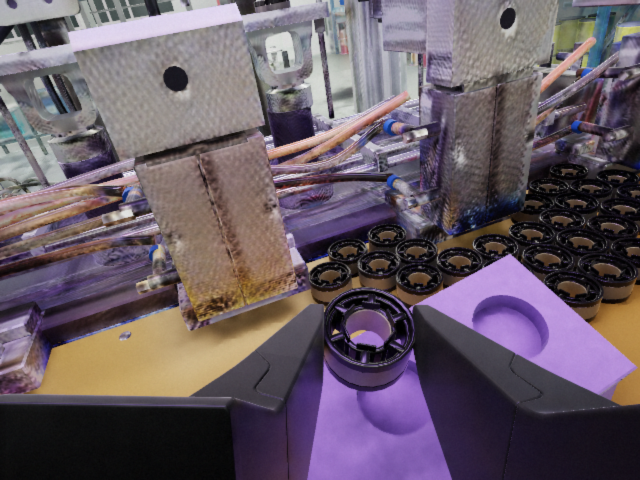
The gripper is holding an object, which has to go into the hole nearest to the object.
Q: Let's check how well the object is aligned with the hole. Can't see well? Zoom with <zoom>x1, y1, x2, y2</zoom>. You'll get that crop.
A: <zoom>240, 220, 500, 480</zoom>
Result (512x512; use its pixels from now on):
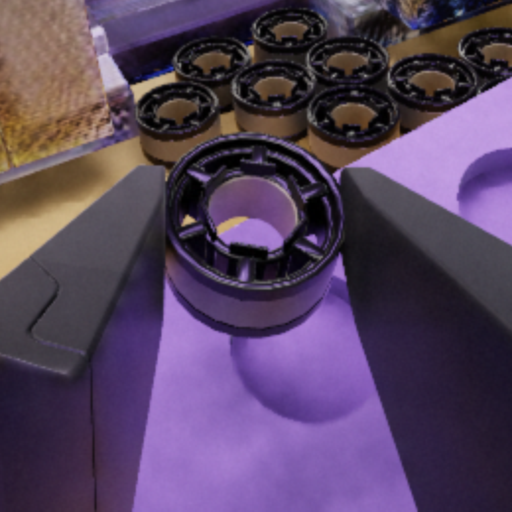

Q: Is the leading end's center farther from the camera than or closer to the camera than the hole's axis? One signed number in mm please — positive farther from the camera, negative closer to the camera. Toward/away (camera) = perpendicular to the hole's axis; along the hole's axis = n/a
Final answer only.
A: 1.8

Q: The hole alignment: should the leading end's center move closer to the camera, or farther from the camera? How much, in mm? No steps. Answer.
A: 1.8 mm closer

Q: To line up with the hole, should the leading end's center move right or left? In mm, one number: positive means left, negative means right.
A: -10.0

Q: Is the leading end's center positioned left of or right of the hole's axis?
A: Left

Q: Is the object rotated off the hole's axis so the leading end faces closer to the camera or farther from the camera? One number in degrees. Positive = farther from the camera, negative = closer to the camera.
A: -6

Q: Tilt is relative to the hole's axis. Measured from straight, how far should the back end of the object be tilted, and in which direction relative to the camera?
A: 6°, toward the camera

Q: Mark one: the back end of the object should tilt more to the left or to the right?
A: left

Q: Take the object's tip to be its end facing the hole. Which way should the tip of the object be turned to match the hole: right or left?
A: Right
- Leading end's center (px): (246, 255)
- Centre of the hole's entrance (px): (305, 340)
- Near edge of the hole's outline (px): (304, 422)
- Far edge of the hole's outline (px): (306, 267)
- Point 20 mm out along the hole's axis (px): (310, 296)
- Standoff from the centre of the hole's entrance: 29.3 mm
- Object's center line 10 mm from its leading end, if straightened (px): (245, 224)
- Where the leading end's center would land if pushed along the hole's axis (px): (249, 324)
